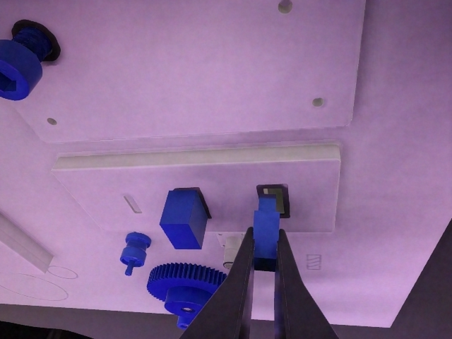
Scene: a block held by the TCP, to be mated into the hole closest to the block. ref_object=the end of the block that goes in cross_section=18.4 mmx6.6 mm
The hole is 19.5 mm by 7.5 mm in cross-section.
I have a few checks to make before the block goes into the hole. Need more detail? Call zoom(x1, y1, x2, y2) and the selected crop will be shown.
zoom(190, 140, 330, 280)
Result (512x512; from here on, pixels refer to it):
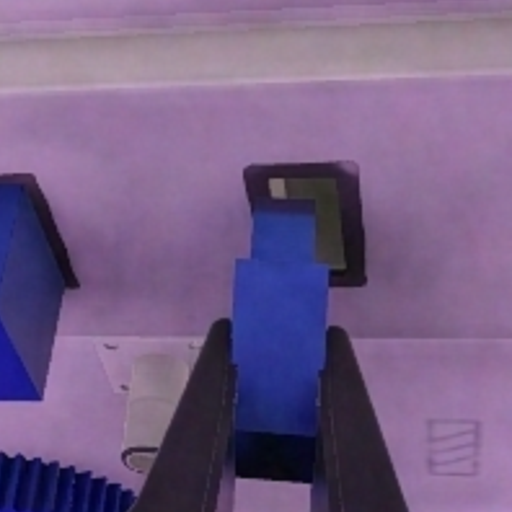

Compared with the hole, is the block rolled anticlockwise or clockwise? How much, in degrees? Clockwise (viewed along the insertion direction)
7 degrees clockwise

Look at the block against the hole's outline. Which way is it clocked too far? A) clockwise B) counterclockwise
A

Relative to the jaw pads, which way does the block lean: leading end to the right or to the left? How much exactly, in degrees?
1 degree right

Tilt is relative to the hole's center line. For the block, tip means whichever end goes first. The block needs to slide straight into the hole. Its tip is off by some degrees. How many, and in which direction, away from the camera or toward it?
4 degrees, away from the camera.

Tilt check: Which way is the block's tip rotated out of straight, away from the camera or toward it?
The tip is rotated 4° away from the camera.

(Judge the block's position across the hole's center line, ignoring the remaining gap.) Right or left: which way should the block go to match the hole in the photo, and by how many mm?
Right, 3 mm

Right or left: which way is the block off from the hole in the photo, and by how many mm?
Left, 3 mm

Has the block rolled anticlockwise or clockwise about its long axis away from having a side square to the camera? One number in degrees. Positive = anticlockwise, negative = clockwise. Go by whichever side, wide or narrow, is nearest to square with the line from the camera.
0

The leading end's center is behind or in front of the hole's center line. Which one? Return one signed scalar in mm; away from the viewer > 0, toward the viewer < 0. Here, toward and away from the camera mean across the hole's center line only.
2

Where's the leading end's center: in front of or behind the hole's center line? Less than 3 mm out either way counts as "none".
none
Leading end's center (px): [282, 249]
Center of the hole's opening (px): [308, 229]
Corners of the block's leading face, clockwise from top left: [254, 196], [315, 199], [308, 298], [253, 295]
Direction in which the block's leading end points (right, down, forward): [0.12, -0.72, 0.68]
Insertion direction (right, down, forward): [0.12, -0.76, 0.64]
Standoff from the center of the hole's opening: 2 mm
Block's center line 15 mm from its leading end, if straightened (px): [277, 367]
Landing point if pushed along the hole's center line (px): [283, 238]
